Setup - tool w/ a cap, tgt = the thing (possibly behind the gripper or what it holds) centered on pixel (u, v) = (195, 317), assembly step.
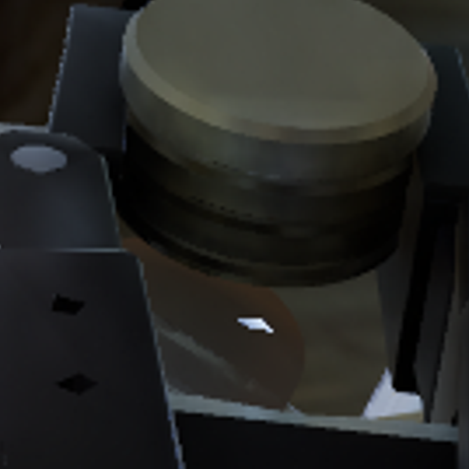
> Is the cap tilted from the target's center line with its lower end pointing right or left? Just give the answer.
right

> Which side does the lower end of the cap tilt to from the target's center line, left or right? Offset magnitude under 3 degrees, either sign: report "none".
right

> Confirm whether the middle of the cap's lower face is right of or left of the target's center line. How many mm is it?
right, 0.4 mm

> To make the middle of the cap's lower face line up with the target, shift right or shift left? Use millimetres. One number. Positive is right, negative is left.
-0.4
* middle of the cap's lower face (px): [258, 191]
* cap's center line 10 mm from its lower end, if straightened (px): [295, 112]
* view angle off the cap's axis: 56 degrees
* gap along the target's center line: 16.4 mm
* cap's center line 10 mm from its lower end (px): [271, 107]

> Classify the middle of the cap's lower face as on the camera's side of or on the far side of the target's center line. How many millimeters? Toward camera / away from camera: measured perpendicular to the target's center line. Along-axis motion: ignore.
far side, 0.7 mm
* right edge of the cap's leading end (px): [406, 232]
